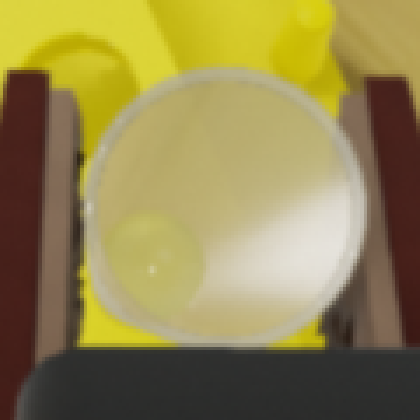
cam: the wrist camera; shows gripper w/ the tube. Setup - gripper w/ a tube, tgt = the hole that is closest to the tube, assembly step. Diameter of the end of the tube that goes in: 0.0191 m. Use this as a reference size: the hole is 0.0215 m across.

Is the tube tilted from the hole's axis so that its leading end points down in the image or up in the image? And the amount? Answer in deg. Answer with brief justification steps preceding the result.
Leading end at (149, 267)
50 mm back along its center line: (158, 260)
If it were straight, that would be at (139, 262)
The difference has a component of 1.9 px up in the image
At about 7.17 px/mm, that's 1.9 / 7.17 = 0.3 mm
Its tail end leans asin(0.3 / 50) = 0° that way
Answer: 0°
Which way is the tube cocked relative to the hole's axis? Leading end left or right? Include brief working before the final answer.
Leading end at (149, 267)
50 mm back along its center line: (158, 260)
If it were straight, that would be at (139, 262)
The difference has a component of 18.3 px right
At about 7.11 px/mm, that's 18.3 / 7.11 = 2.6 mm
Its tail end leans asin(2.6 / 50) = 3° that way, so its leading end points left
Answer: Left
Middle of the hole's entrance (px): (152, 268)
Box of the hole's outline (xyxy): [87, 203, 217, 333]
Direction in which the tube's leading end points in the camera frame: [-0.08, 0.16, 0.98]
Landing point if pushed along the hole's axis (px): (150, 268)
